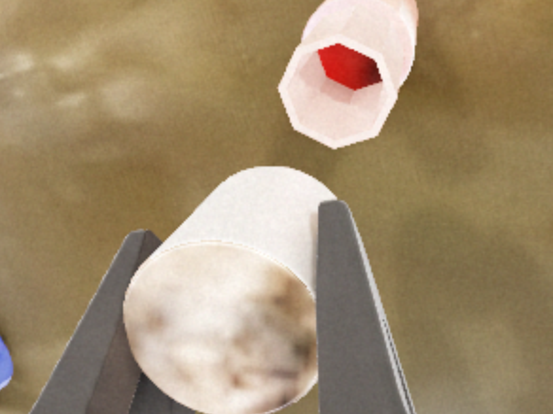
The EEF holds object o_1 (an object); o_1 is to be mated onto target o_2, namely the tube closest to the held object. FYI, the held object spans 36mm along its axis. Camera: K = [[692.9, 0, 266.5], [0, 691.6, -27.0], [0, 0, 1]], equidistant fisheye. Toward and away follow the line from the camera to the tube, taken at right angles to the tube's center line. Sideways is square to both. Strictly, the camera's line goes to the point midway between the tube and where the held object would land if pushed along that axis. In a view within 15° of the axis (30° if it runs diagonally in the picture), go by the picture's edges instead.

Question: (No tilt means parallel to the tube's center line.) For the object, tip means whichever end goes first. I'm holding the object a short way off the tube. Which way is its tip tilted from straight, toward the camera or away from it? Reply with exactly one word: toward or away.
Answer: away

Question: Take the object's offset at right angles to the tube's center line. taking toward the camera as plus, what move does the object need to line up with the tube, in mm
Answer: +24.1 mm
